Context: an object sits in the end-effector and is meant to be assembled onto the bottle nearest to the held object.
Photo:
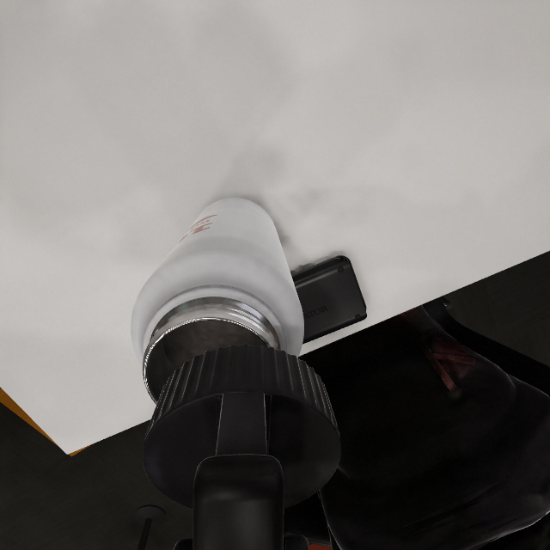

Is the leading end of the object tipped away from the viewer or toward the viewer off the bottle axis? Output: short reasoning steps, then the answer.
If it were straight, the object would be seen about 43° from end-on
It's seen about 50° from end-on
Its back end leans 50 - 43 = 7° away from the viewer, so its leading end points toward the viewer
=> toward

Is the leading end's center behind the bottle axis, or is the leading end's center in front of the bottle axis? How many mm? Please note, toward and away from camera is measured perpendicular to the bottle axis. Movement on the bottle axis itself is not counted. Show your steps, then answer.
Leading end at [245, 409], bottle at [212, 377]
Gap along the axis ≈ 9.7 mm
Pushed straight on, it lands at [245, 392]
Its miss has a component of 13.9 px away from the viewer
Scale that way ≈ 1.9 px/mm
Offset = 13.9 / 1.9 = 7.3 mm
=> 7.3 mm behind

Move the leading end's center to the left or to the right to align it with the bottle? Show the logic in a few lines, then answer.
Leading end at [245, 409], bottle at [212, 377]
Gap along the axis ≈ 9.7 mm
Pushed straight on, it lands at [245, 392]
Its miss has a component of 34.3 px to the right
Scale that way ≈ 2.34 px/mm
Offset = 34.3 / 2.34 = 14.7 mm
=> left

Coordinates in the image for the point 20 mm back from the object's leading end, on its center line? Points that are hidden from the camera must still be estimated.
[244, 456]

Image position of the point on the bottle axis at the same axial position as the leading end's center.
[209, 393]

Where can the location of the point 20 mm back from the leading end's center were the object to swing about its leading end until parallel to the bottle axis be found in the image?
[244, 451]

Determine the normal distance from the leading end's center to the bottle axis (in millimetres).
16.4
